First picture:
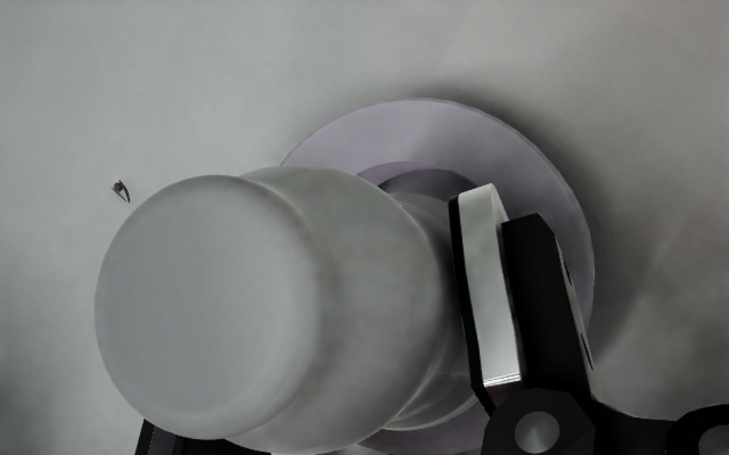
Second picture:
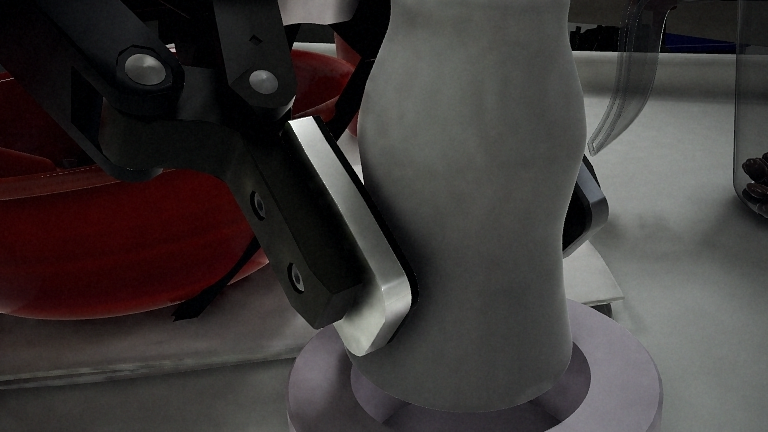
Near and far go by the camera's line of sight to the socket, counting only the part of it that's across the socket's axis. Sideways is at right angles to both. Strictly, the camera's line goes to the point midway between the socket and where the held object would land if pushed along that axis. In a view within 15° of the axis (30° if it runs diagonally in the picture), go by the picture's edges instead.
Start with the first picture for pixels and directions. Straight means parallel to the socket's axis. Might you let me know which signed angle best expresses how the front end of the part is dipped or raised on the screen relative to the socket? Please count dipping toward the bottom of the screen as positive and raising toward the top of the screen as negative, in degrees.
+7°

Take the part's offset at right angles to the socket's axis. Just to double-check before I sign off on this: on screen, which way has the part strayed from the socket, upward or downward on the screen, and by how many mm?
Downward, 5.4 mm

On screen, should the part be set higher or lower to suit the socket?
higher

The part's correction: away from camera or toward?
Toward the camera.

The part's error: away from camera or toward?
Away from the camera.
